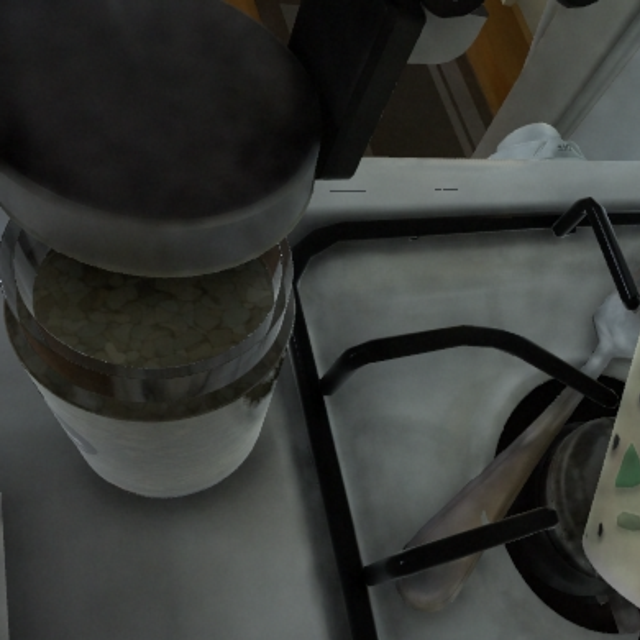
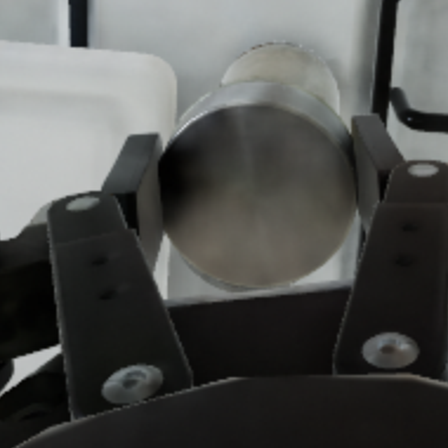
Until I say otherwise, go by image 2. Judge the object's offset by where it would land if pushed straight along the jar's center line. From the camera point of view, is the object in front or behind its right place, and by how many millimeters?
In front, 17.2 mm
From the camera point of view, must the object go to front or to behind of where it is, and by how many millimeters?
To behind, 17.2 mm
